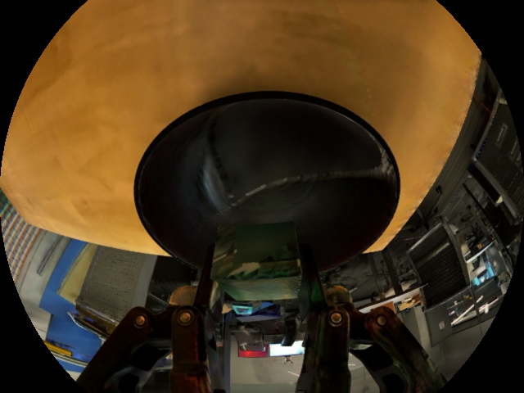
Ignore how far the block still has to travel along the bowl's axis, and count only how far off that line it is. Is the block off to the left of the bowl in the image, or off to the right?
It's off to the left.
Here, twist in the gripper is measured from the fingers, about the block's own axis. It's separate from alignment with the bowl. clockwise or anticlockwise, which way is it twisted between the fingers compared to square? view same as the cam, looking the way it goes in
anticlockwise
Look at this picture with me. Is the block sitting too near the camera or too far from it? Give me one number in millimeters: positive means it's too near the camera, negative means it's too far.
+7.3 mm
